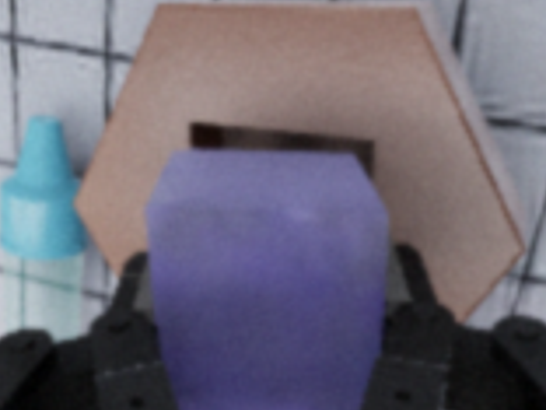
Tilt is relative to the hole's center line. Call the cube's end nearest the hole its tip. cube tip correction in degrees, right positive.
16.9

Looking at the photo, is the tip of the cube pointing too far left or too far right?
It's pointing too far left.
